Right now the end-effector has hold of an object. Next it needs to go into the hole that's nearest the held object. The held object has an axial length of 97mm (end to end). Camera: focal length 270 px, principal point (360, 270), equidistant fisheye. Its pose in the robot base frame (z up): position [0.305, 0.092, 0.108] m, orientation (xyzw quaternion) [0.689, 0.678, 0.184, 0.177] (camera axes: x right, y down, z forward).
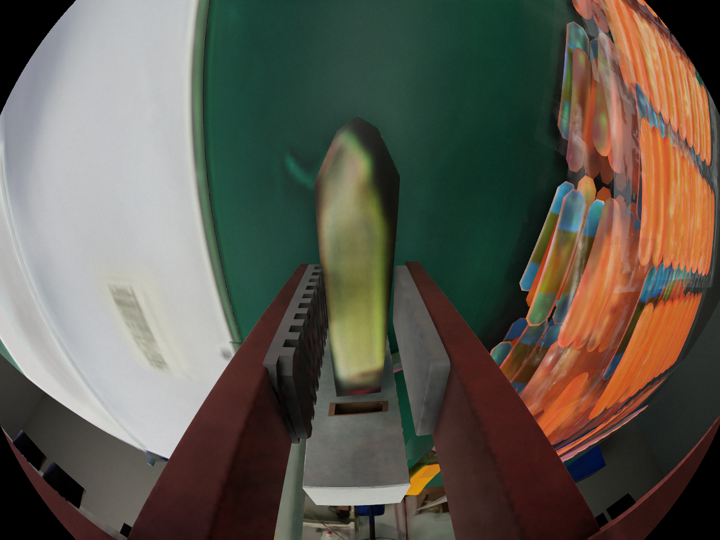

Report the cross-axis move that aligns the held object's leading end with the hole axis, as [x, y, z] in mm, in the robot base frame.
[0.0, -0.3, 5.3]
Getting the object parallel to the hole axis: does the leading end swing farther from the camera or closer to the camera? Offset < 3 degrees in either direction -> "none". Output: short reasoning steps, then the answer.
If it were straight, the object would be seen about 35° from end-on
It's seen about 34° from end-on
Its back end leans 35 - 34 = 1° closer to the camera, so its leading end points farther from the camera
Final answer: none
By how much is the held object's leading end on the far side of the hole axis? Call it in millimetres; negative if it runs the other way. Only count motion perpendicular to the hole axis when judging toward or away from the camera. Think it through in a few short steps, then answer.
Leading end at (359, 391), hole at (358, 408)
Gap along the axis ≈ 5.0 mm
Pushed straight in, it lands at (359, 398)
Its miss has a component of 10.6 px farther from the camera
Scale that way ≈ 1.98 px/mm
Offset = 10.6 / 1.98 = 5.4 mm
Final answer: 5.4
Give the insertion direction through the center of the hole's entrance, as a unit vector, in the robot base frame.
[1.00, 0.00, 0.00]
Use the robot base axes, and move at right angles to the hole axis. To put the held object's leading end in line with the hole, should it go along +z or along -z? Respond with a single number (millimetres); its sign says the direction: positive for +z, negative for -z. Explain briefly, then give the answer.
Move right ≈ -0.3 mm, along [0.00, 1.00, -0.01]
Move farther from the camera ≈ -5.3 mm, along [0.00, -0.01, -1.00]
z: -0.3 × -0.01 + -5.3 × -1.0 = 5.3 mm
Final answer: 5.3
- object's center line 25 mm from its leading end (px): (358, 351)
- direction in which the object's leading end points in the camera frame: [0.01, 0.86, 0.51]
